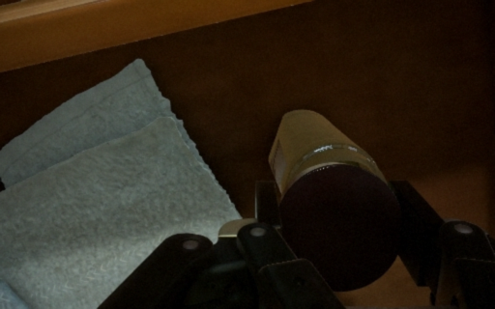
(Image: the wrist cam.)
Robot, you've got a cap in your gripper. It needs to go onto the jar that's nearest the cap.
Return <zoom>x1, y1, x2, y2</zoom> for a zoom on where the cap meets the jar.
<zoom>220, 69, 460, 309</zoom>
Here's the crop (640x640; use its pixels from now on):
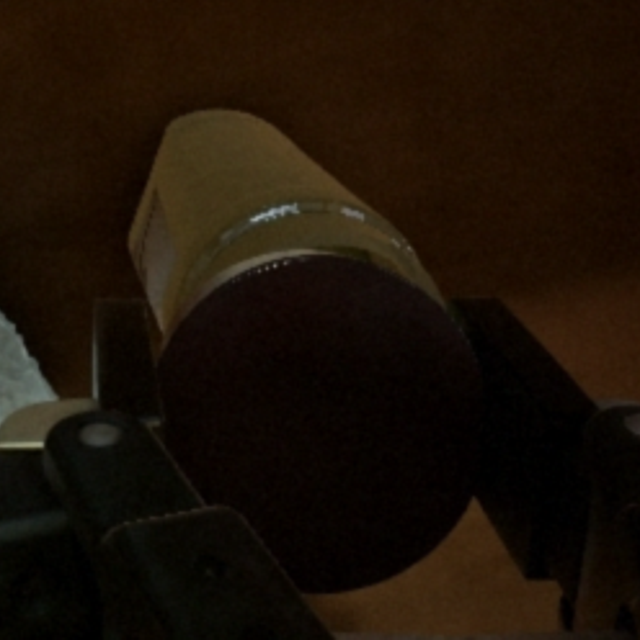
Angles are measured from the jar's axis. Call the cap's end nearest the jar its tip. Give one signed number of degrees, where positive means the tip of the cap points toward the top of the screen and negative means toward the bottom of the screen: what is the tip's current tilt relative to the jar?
-15
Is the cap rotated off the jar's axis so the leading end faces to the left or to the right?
Right
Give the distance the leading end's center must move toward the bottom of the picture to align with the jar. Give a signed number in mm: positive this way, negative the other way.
-2.5
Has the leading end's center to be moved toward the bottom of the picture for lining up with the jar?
No
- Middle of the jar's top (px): (324, 355)
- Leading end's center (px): (301, 409)
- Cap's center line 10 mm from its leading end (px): (316, 422)
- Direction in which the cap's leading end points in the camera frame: [0.01, -0.02, 1.00]
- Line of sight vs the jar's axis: 28 degrees
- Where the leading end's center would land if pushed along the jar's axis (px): (278, 372)
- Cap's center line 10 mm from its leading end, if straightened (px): (321, 442)
